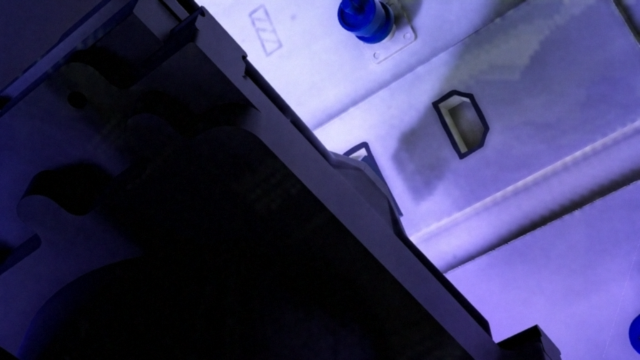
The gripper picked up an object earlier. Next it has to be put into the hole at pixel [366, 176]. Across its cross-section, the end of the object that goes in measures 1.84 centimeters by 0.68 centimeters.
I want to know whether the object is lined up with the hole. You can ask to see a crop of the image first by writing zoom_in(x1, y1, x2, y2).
zoom_in(340, 100, 520, 280)
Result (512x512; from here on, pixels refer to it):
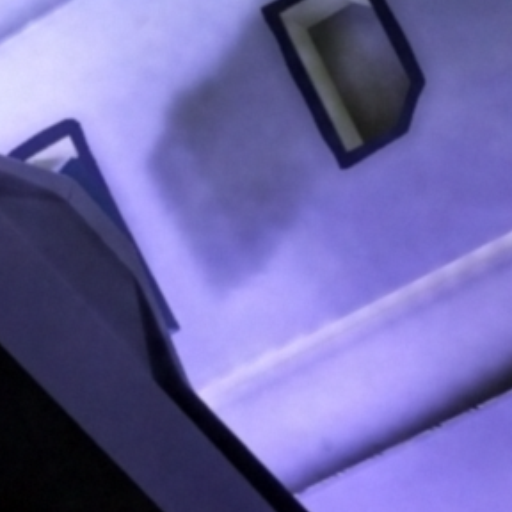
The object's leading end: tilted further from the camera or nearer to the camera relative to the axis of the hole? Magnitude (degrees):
1 degree further
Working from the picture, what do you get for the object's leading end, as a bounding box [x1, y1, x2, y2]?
[57, 185, 181, 359]
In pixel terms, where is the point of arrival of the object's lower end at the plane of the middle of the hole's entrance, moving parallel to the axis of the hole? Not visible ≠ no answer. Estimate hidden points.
(161, 279)
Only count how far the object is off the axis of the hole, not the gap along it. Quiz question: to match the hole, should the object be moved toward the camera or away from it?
Away from it
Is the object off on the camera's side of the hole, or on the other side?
the camera's side
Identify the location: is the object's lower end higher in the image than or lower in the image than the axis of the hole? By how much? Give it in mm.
5 mm lower
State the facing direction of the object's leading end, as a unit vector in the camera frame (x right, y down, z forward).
[0.45, 0.08, 0.89]
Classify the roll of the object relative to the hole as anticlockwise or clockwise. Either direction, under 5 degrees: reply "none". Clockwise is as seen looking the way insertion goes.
none
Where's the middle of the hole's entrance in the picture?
(74, 218)
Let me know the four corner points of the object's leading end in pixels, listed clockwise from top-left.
(57, 215), (106, 185), (181, 329), (130, 359)
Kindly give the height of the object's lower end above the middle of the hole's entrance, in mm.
13
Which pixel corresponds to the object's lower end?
(118, 271)
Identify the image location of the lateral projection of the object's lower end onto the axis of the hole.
(28, 208)
